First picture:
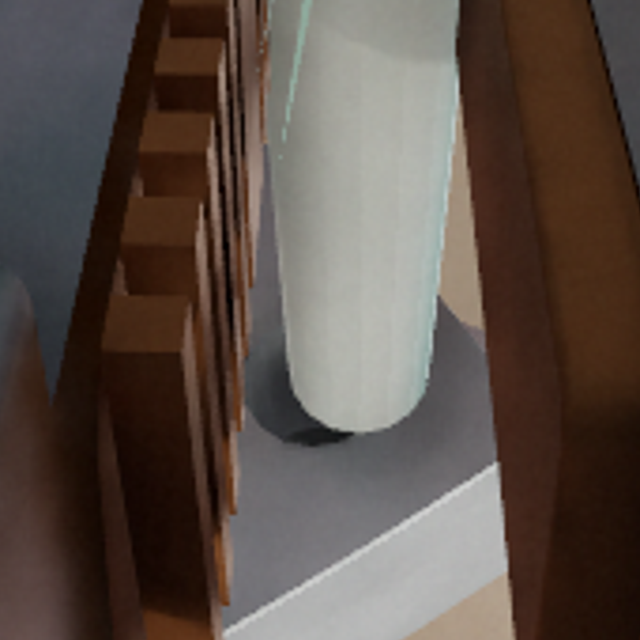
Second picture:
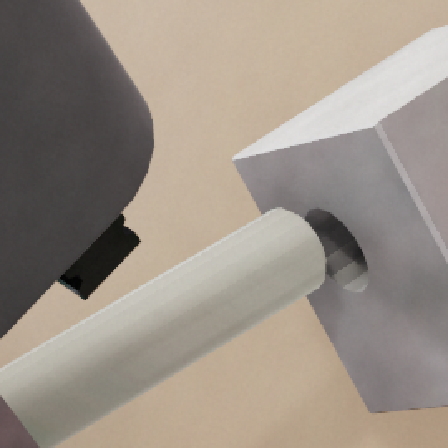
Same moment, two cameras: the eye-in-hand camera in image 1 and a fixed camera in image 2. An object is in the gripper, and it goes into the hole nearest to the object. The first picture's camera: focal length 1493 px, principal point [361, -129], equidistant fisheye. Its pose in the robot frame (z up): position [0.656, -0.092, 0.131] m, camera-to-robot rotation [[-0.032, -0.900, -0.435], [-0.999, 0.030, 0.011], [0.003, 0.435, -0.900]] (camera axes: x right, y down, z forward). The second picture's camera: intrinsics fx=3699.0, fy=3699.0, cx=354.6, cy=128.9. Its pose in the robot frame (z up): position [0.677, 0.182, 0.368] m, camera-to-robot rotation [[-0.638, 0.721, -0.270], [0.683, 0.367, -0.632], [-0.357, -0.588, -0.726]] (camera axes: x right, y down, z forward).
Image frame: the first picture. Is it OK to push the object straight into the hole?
Not yet. Swing the object's tail end 3° farther from the camera, pivoting on its leading end. Shift the object 3.5 mm left and 0.6 mm farther from the camera. Then push it straight in.
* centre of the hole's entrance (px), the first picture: [313, 380]
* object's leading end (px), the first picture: [359, 373]
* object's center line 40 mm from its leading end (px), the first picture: [361, 83]
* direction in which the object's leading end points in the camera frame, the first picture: [0.00, 0.67, 0.74]
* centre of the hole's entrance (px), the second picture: [336, 250]
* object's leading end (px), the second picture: [301, 244]
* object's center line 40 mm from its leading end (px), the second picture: [30, 405]
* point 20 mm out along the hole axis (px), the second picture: [206, 337]
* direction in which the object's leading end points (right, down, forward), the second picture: [0.75, -0.43, 0.50]
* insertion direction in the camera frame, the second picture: [0.74, -0.48, 0.48]
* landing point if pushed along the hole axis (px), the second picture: [316, 235]
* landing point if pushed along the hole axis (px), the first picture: [359, 385]
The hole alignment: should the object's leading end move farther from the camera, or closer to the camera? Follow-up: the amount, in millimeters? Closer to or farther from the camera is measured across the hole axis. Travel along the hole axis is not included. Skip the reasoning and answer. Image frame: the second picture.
closer, 2.2 mm
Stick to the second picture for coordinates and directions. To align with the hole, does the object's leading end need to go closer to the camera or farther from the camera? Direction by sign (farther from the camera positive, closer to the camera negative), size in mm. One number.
-2.2
